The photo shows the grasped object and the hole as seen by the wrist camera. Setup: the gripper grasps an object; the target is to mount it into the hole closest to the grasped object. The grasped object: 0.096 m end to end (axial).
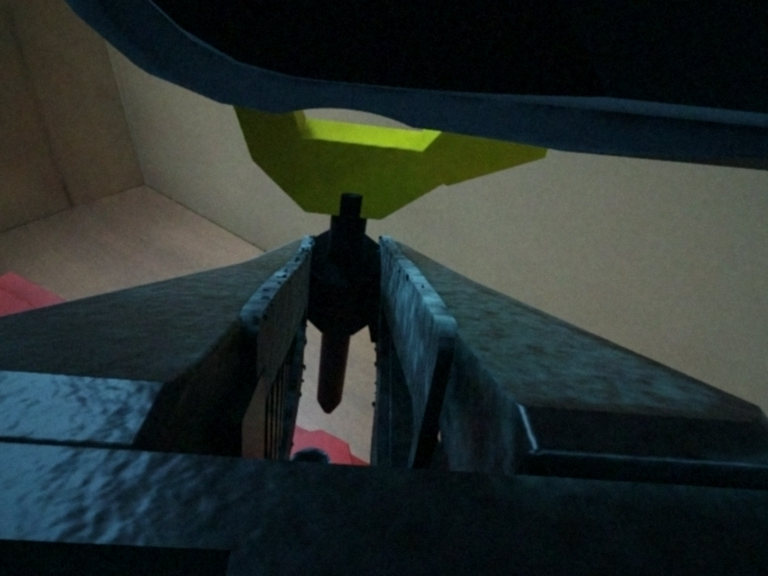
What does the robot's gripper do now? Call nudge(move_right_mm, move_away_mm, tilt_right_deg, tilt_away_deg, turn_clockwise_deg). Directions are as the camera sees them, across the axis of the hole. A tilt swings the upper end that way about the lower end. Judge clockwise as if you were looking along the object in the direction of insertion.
nudge(-5.9, -2.7, -5, 13, 0)
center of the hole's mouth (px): (309, 464)
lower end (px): (327, 409)
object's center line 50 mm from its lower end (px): (343, 271)
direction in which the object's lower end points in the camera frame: [-0.13, 0.66, 0.74]
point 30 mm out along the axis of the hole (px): (299, 382)
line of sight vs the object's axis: 29°
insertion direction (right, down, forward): [0.00, 0.80, 0.60]
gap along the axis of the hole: 16.7 mm
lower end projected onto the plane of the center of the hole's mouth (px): (331, 453)
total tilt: 14°
